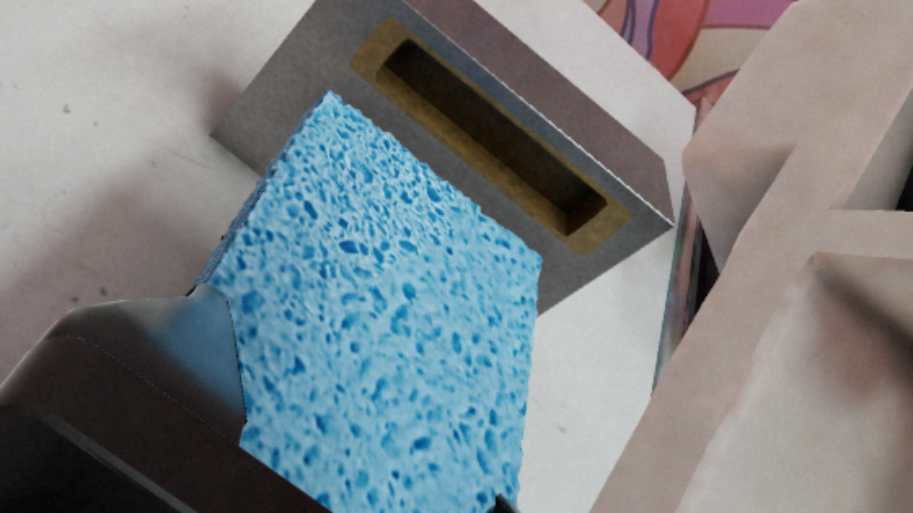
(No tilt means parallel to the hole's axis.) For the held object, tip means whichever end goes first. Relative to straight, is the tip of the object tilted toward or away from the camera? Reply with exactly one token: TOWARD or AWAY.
TOWARD
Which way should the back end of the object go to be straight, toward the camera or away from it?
Toward the camera, by 3.9°.
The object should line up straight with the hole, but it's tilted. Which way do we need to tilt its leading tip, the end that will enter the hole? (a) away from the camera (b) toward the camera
a
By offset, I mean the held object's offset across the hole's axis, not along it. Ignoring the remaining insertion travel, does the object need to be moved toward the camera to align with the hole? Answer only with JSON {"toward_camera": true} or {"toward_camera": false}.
{"toward_camera": true}
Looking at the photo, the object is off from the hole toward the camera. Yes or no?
No
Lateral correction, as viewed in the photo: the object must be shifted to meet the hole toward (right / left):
Right
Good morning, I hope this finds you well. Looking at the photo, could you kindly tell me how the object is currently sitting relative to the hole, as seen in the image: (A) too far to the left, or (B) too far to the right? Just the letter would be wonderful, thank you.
A
